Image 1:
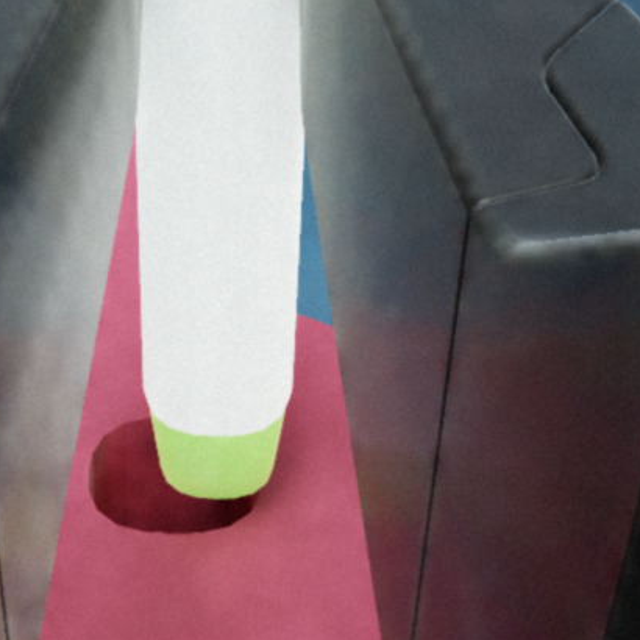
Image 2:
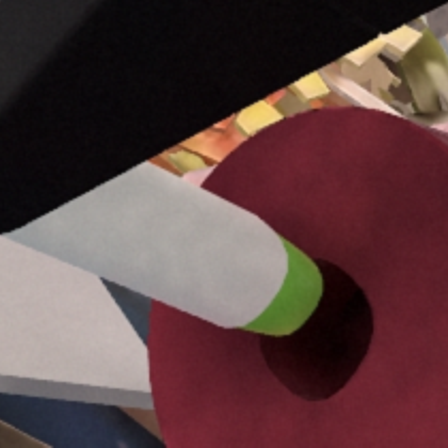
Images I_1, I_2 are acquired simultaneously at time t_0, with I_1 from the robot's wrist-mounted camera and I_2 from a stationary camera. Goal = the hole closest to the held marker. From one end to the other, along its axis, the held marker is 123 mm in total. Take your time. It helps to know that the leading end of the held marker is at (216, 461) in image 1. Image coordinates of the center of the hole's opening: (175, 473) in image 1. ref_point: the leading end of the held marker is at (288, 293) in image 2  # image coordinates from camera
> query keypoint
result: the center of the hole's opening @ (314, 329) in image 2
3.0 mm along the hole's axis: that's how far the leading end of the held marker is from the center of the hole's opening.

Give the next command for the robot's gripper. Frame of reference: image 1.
Tilt the held marker's rear end 9° further from the camera, pivoting on its leading end. Shift the held marker 3.4 mm to the left and 1.9 mm further from the camera. Then slide it straight in.
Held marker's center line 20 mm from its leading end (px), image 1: (218, 289)
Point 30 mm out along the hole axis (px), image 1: (171, 169)
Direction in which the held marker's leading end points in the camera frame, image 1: [0.02, 0.69, 0.72]
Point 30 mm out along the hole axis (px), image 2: (127, 297)
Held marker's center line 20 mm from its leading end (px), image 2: (183, 245)
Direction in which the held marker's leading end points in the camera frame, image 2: [0.59, 0.34, 0.74]
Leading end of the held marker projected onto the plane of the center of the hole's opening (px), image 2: (304, 296)
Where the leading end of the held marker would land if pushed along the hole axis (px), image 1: (216, 488)
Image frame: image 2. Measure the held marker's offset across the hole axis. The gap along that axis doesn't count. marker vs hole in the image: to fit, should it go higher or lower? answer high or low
low
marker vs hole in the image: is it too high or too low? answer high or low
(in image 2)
high
